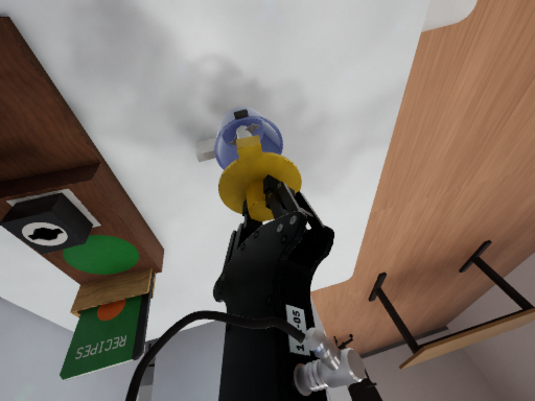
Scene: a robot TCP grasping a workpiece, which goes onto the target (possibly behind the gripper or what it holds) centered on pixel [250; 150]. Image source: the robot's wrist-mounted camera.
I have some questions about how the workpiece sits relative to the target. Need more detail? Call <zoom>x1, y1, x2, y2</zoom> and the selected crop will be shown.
<zoom>130, 50, 310, 230</zoom>
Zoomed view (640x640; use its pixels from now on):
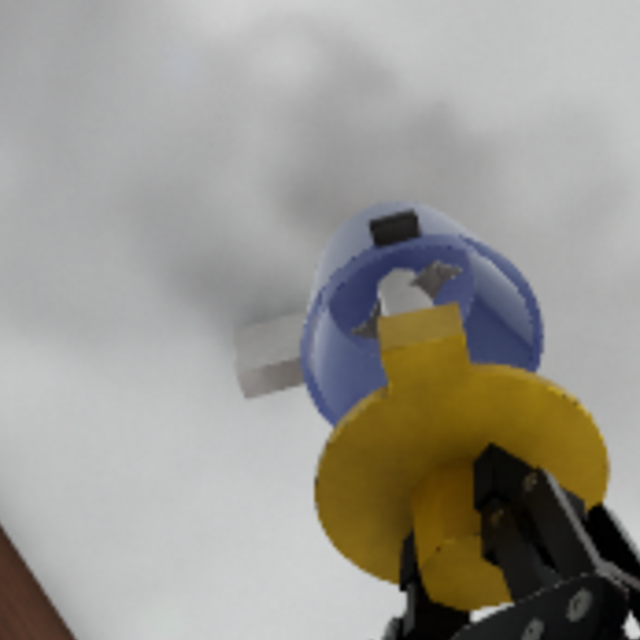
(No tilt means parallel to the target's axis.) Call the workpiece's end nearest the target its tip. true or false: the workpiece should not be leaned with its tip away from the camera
false
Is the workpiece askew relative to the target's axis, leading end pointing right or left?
Right
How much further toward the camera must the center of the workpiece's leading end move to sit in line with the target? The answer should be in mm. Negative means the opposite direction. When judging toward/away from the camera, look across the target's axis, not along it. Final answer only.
6.2
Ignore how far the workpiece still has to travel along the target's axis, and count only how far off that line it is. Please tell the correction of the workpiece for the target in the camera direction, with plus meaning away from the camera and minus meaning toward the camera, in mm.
-6.2 mm
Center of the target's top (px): (426, 356)
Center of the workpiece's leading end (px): (459, 462)
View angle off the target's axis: 31°
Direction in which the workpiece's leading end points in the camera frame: [-0.14, -0.72, 0.68]
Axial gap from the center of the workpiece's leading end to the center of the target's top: 41.1 mm
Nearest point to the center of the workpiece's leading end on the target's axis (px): (458, 440)
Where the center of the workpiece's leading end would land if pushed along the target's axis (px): (427, 376)
